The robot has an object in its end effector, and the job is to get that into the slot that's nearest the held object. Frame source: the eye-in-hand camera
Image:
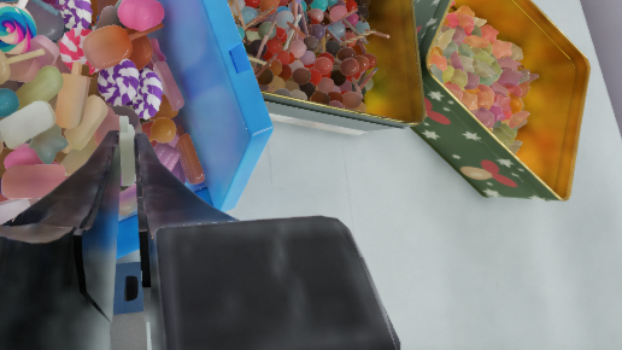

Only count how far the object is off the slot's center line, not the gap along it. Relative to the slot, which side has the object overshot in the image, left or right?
Right

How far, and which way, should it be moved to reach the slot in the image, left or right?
1.6 mm left

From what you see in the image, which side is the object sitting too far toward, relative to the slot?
The right

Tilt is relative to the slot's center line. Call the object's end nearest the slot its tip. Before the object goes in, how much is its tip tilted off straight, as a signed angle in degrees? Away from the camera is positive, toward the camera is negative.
+9°

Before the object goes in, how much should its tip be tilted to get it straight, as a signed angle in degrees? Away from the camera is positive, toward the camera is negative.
-9°
